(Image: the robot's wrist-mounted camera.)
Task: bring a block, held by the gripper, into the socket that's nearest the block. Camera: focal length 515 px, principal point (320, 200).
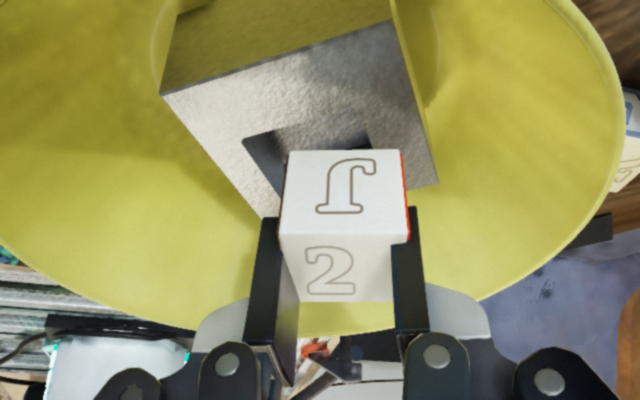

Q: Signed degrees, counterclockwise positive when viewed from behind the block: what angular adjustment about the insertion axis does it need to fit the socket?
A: +16.5
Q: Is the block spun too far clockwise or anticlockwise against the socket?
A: clockwise
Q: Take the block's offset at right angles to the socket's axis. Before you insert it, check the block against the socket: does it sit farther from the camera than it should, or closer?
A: Closer
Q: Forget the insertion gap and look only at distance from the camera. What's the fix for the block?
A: Move it away from the camera.
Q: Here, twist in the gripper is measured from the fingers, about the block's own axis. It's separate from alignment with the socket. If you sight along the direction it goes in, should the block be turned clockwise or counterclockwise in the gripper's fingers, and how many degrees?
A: Counterclockwise, 7.0 degrees
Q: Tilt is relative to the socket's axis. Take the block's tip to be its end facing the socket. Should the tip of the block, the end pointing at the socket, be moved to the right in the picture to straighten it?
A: No
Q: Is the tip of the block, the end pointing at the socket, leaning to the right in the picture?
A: Yes
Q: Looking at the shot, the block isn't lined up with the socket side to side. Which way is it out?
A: Right
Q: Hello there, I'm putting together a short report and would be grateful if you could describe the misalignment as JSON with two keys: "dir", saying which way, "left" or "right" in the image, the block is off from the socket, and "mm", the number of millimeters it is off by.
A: {"dir": "right", "mm": 8}
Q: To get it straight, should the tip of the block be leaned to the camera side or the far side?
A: Lean it 7.2° to the camera side.
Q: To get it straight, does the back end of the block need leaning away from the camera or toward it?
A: Away from the camera
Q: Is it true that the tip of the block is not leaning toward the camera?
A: Yes
